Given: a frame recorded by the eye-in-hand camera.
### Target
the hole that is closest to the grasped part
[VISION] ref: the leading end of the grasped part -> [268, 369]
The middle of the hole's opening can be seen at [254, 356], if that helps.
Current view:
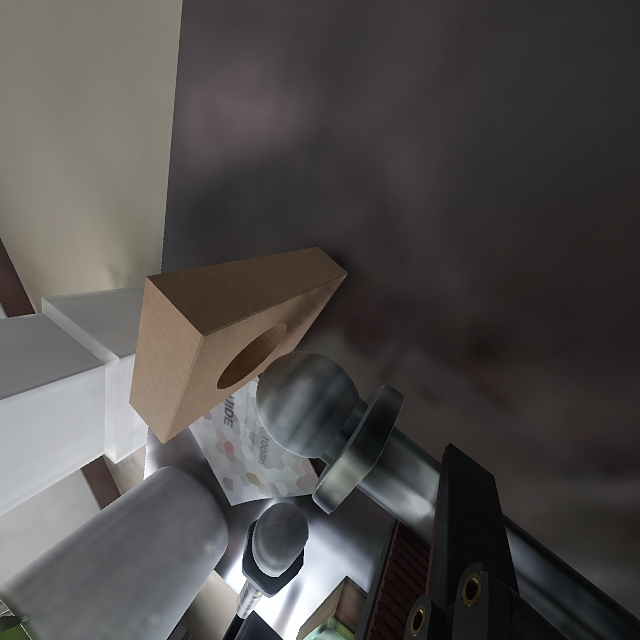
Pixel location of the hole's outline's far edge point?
[261, 363]
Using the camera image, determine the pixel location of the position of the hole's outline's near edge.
[245, 347]
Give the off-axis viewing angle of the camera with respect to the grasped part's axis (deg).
73°
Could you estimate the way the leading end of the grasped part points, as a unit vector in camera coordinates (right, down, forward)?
[-0.80, -0.55, 0.25]
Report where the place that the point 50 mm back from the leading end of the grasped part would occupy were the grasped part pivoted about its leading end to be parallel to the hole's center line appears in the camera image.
[328, 430]
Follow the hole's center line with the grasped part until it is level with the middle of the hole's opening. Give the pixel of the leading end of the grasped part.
[257, 358]
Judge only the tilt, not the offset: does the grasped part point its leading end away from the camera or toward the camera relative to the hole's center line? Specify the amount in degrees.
Away, 7°
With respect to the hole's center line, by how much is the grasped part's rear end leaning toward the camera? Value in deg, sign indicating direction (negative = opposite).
7
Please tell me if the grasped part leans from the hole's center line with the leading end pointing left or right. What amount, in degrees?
Left, 6°
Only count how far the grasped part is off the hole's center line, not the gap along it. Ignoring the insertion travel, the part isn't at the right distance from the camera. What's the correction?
Bring it closer to the camera.
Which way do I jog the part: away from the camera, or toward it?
toward
